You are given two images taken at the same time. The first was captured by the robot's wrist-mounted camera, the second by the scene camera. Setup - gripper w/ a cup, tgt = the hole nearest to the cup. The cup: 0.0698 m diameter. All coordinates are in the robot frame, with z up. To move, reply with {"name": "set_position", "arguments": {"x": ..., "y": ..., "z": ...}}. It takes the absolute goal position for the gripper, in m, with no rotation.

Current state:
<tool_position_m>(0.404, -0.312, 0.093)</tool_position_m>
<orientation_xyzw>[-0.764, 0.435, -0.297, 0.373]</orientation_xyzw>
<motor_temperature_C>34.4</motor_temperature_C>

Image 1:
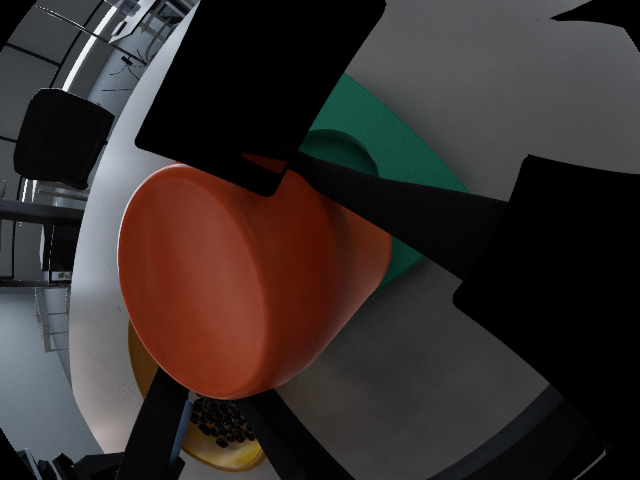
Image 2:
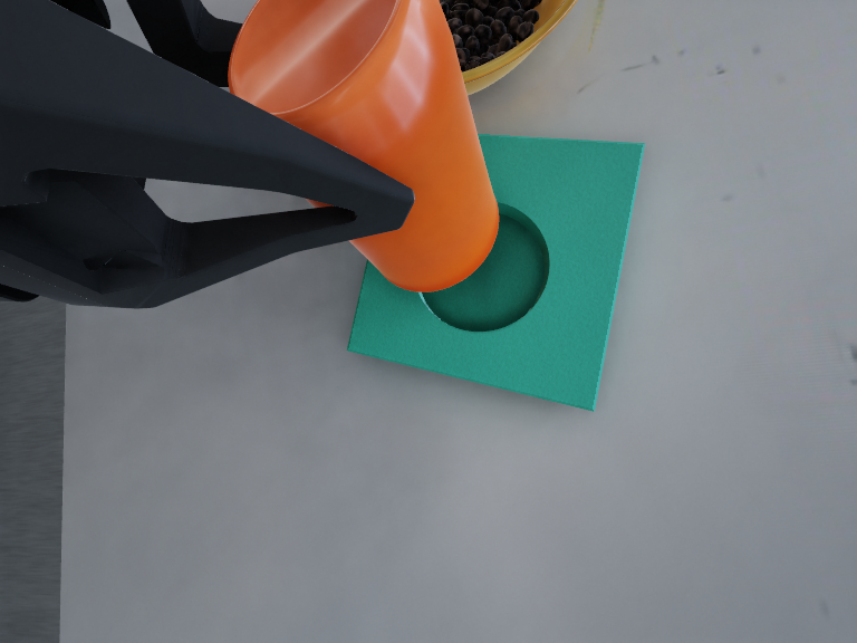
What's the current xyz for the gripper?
(0.404, -0.312, 0.093)
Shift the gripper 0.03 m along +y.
{"name": "set_position", "arguments": {"x": 0.404, "y": -0.282, "z": 0.093}}
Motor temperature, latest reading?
34.4 C
